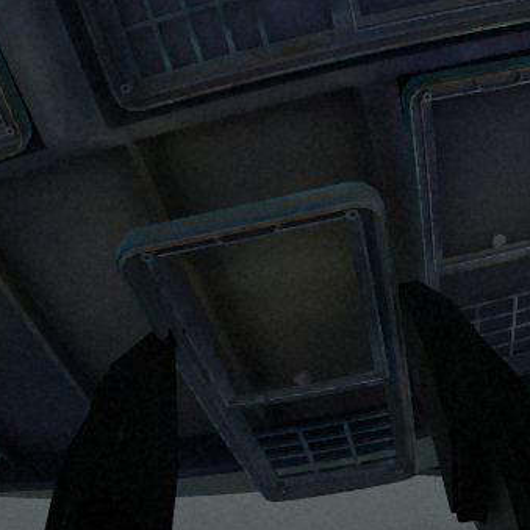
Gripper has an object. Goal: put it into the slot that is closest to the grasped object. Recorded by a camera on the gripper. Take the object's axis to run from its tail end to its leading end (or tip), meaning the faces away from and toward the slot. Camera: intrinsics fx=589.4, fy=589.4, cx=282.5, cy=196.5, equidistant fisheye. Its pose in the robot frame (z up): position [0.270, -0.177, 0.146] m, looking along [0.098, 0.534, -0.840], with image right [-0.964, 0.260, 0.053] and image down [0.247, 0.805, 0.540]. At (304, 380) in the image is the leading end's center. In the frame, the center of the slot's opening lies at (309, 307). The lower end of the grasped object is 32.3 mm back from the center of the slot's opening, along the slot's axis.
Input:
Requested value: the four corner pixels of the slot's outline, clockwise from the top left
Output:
(133, 141), (359, 79), (423, 408), (276, 441)
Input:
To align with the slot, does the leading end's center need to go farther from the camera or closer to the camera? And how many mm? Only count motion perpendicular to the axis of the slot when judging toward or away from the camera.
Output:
3.1 mm farther
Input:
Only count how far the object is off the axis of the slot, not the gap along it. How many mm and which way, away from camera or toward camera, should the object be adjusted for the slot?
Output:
3.1 mm away from the camera.
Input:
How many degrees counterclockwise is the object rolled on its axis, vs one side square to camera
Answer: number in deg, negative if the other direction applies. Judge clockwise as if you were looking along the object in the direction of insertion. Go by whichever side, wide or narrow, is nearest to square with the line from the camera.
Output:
8
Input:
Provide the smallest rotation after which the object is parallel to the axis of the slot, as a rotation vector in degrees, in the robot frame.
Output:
[5, -1, 0]
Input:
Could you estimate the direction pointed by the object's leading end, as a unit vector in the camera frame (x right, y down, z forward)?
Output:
[-0.06, -0.61, 0.79]
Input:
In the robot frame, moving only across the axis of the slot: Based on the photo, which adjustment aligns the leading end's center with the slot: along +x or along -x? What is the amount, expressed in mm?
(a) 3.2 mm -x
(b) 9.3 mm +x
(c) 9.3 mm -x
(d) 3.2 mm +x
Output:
a
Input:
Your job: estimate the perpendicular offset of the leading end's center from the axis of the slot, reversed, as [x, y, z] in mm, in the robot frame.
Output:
[-3.2, 3.7, 0.0]
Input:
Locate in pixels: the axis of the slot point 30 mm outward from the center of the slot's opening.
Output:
(318, 379)
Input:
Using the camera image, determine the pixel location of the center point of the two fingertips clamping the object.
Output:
(277, 312)
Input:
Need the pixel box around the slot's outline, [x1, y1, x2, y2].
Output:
[133, 79, 423, 441]
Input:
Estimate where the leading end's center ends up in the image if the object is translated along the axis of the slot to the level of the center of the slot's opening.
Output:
(296, 301)
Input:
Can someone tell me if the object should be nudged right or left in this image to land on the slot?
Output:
It should be nudged right.
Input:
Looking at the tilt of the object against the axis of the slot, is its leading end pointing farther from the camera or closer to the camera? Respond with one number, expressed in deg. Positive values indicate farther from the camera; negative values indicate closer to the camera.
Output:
-5
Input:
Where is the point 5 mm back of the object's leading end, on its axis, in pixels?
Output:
(306, 395)
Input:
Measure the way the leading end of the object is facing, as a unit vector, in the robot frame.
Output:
[-0.02, -0.09, -1.00]
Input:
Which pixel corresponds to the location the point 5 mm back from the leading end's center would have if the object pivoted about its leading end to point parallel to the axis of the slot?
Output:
(306, 394)
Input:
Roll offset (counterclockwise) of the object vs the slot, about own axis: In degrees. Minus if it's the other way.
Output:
-2
